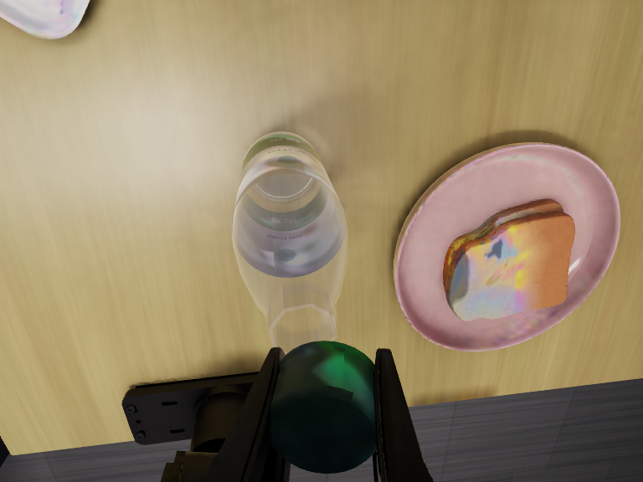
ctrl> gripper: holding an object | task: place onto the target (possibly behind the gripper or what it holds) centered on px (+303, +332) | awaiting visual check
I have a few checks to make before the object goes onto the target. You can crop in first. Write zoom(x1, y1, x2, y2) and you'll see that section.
zoom(180, 232, 430, 482)
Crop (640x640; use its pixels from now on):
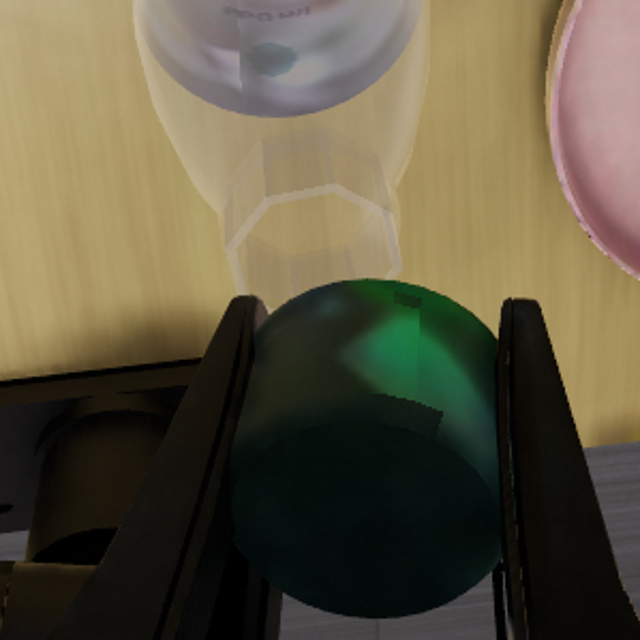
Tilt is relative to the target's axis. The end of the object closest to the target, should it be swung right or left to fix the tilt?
It should be swung left.
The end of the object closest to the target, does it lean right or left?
It leans right.
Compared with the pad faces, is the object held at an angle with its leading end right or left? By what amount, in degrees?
Left, 1°
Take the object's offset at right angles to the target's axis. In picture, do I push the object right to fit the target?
No
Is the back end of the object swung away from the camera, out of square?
No
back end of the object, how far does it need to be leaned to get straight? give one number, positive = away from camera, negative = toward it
+4°
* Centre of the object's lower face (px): (376, 391)
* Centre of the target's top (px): (314, 258)
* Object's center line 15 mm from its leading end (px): (367, 495)
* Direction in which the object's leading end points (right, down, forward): [0.07, -0.39, 0.92]
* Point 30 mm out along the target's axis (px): (336, 428)
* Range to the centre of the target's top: 14.7 cm
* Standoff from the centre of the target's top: 25 mm
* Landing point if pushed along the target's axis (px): (351, 253)
